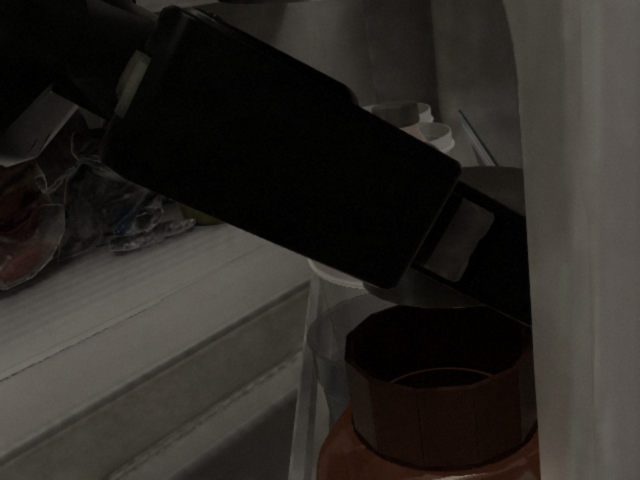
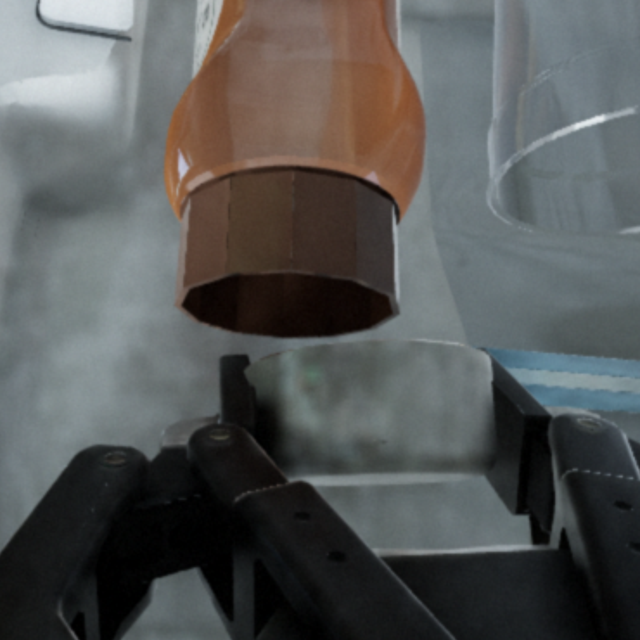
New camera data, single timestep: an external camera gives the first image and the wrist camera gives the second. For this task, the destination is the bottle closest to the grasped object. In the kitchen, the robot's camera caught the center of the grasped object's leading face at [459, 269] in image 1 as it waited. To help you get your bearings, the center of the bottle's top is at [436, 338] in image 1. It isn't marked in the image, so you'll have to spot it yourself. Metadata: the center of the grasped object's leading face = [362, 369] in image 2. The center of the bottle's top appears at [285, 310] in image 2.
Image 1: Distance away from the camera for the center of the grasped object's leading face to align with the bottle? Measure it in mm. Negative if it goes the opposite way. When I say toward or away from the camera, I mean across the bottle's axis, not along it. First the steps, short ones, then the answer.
Image 1: leading end at [459, 269], bottle at [436, 338]
Image 2: leading end at [362, 369], bottle at [285, 310]
Let g be the gap along the axis, d the offset away from image 1's camera, and s the offset to the right in image 1
s ≈ 7.4 mm
In image 1 it looks 18.2 mm out along the axis: 0.88 g + 0.48 d - 0.01 s = 18.2
In image 2 it looks 17.9 mm across the axis (right is positive): 0.94 d - 0.34 s = 17.9
Solving: g = 8.9 mm, d = 21.7 mm
So: -21.7
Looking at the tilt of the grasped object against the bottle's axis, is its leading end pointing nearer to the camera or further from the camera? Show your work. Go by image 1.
Leading end at [459, 269]
10 mm back along its center line: [456, 235]
If it were straight, that would be at [457, 235]
The difference has a component of 0.8 px further from the camera
At about 1.31 px/mm, that's 0.8 / 1.31 = 0.6 mm
Its rear end leans asin(0.6 / 10) = 3° that way, so its leading end points nearer to the camera
So: nearer
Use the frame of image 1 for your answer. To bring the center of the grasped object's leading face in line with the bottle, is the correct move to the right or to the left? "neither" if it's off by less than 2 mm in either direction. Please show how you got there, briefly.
Leading end at [459, 269], bottle at [436, 338]
Gap along the axis ≈ 8.9 mm
Pushed straight on, it lands at [462, 299]
Its miss has a component of 28.2 px to the right
Scale that way ≈ 3.83 px/mm
Offset = 28.2 / 3.83 = 7.4 mm
So: left
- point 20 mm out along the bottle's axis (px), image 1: [430, 265]
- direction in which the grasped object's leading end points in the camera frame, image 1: [0.15, 0.95, 0.28]
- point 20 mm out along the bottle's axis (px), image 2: [282, 404]
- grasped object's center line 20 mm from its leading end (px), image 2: [370, 460]
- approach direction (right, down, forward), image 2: [0.05, -0.94, 0.34]
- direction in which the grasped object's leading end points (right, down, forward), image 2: [-0.01, -0.94, 0.34]
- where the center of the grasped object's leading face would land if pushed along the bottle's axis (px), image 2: [362, 331]
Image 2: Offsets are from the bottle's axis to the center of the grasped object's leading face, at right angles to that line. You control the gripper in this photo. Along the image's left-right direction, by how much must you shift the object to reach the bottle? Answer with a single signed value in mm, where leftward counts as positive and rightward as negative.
+17.0 mm
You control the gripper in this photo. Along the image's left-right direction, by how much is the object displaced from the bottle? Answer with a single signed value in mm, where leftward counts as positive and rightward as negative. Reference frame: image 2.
-17.0 mm
